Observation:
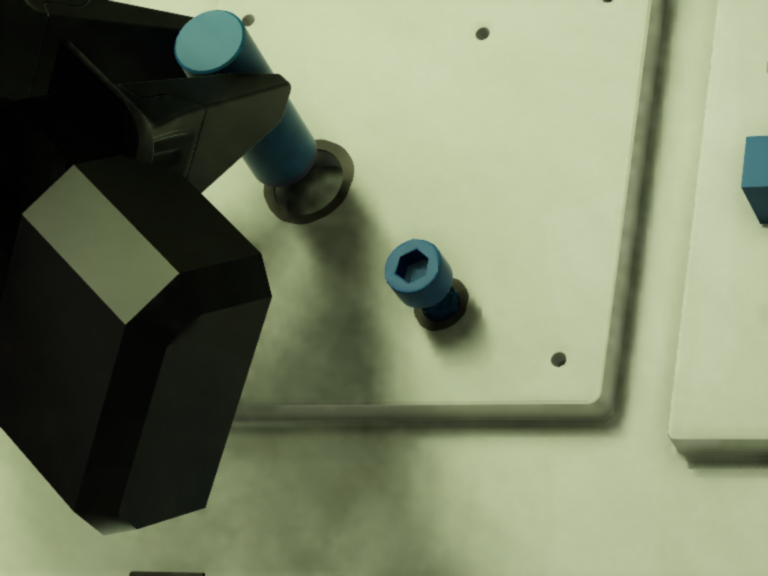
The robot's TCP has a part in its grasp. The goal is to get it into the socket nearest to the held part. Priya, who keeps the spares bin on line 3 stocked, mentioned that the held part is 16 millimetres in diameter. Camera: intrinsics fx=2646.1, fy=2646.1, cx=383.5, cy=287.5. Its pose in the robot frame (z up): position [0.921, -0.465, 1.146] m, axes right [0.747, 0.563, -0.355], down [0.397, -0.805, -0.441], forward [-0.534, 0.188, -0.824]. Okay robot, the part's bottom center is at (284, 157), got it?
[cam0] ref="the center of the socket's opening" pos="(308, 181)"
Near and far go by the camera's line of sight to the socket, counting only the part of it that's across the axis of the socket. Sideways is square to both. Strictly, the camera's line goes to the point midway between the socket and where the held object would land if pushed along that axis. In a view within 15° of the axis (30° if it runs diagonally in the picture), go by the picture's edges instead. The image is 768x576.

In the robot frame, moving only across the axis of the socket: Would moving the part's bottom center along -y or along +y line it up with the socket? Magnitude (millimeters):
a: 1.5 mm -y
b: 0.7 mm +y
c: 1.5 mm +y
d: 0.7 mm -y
d

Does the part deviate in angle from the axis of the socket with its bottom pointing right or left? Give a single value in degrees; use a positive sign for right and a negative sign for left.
-4

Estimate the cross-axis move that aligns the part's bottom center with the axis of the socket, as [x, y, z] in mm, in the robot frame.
[4.2, -0.7, 0.0]

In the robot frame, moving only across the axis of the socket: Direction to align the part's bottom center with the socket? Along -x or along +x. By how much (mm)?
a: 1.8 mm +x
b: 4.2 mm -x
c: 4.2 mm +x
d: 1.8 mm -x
c

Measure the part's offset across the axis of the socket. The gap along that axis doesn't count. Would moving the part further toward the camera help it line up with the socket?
Yes

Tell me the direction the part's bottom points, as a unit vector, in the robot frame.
[-0.04, -0.05, -1.00]
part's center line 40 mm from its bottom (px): (223, 63)
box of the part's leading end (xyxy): [251, 126, 317, 188]
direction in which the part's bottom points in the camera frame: [0.29, 0.46, 0.84]
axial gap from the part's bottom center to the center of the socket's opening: 7.1 mm
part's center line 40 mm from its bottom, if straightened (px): (212, 67)
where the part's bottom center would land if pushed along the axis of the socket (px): (296, 172)
